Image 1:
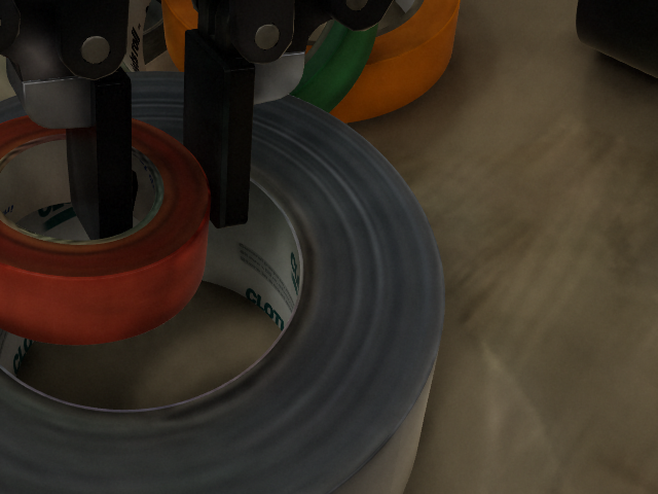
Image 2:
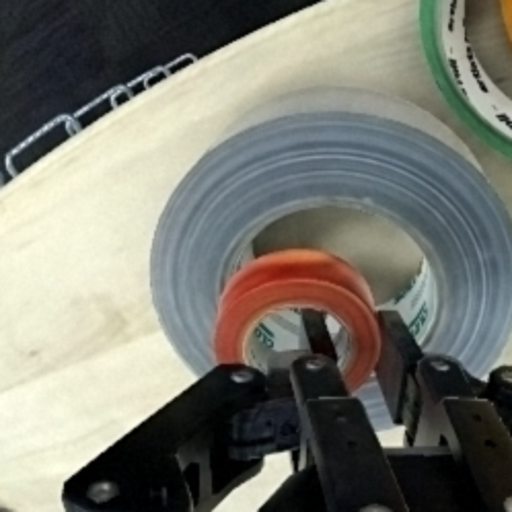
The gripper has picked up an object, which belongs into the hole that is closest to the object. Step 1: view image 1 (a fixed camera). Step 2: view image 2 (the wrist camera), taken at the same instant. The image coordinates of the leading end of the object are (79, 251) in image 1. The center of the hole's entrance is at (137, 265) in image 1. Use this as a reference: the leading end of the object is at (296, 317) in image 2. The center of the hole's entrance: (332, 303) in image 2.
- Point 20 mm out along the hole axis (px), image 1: (127, 204)
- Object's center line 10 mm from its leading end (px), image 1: (79, 217)
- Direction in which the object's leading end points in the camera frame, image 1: [-0.17, 0.72, 0.67]
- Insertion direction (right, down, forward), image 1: [-0.05, 0.66, 0.75]
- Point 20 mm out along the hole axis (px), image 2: (329, 337)
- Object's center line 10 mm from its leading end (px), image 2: (298, 334)
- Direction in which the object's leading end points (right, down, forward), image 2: [-0.02, -0.63, 0.78]
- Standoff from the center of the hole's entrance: 1.06 cm
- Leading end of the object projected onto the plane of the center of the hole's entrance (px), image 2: (299, 300)
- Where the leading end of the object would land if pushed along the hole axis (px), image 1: (86, 283)
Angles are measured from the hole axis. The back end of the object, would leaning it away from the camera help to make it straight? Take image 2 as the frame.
Yes
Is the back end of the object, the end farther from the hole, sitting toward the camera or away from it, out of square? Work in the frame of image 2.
Toward the camera
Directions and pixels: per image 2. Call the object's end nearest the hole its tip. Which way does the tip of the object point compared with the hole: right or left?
Left
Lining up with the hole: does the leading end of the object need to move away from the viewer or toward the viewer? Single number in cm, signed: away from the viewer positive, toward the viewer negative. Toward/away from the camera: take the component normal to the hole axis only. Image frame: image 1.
0.23
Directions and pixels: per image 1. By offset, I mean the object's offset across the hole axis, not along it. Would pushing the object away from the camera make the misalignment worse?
No
